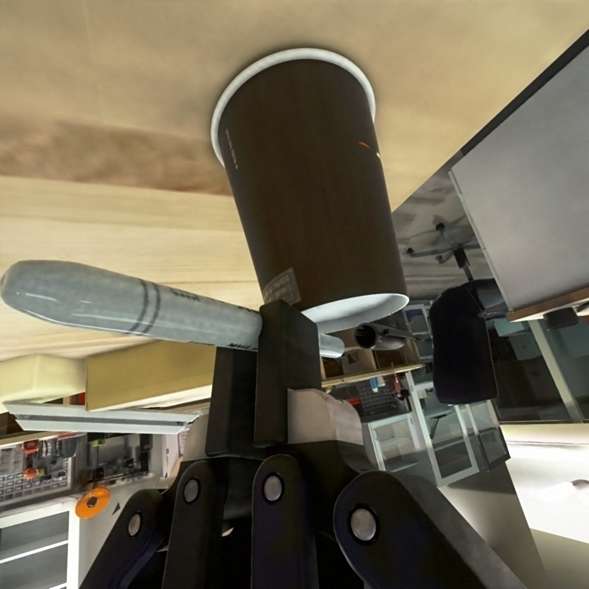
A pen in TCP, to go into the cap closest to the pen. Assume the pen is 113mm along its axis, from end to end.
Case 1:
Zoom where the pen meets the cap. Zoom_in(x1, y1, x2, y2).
zoom_in(310, 300, 410, 400)
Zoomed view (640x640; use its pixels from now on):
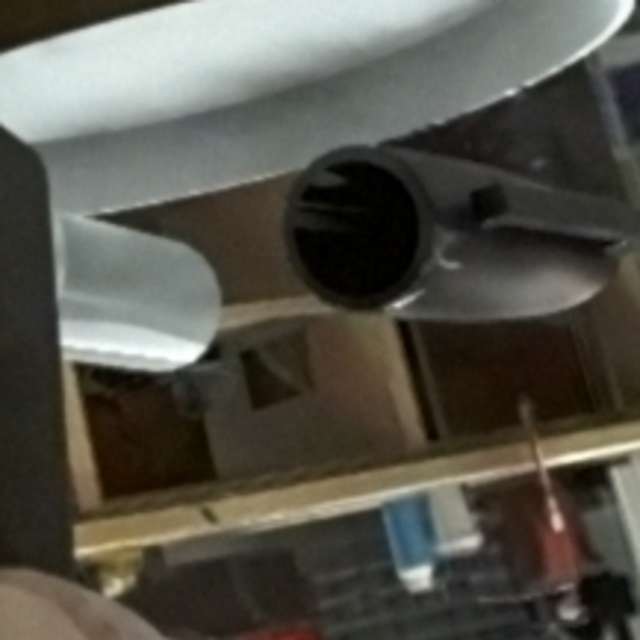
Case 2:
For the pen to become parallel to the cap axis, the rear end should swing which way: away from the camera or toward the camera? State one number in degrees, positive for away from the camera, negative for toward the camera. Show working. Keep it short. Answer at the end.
If it were straight, the pen would be seen about 31° from end-on
It's seen about 25° from end-on
Its rear end leans 31 - 25 = 6° toward the camera, so its leading end points away from the camera
Answer: 6
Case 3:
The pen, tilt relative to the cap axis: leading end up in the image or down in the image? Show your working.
Leading end at [160, 304]
10 mm back along its center line: [96, 291]
If it were straight, that would be at [81, 300]
The difference has a component of 10.4 px up in the image
At about 15.64 px/mm, that's 10.4 / 15.64 = 0.7 mm
Its rear end leans asin(0.7 / 10) = 4° that way, so its leading end points down in the image
Answer: Down
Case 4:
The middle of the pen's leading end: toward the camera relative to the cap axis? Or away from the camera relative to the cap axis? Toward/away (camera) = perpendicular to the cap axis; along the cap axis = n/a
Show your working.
Leading end at [160, 304], cap at [355, 228]
Gap along the axis ≈ 20.7 mm
Pushed straight in, it lands at [298, 311]
Its miss has a component of 51.8 px away from the camera
Scale that way ≈ 12.08 px/mm
Offset = 51.8 / 12.08 = 4.3 mm
Answer: Away
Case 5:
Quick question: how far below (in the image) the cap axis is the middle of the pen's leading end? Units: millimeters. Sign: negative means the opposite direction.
6.6
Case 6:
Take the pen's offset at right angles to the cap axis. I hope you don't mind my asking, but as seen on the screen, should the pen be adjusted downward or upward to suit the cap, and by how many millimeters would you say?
Upward, 6.6 mm
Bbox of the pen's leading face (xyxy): [102, 239, 221, 370]
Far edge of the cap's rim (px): [292, 223]
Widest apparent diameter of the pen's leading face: 132 px
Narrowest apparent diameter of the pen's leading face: 119 px
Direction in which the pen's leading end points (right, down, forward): [0.52, 0.22, 0.82]
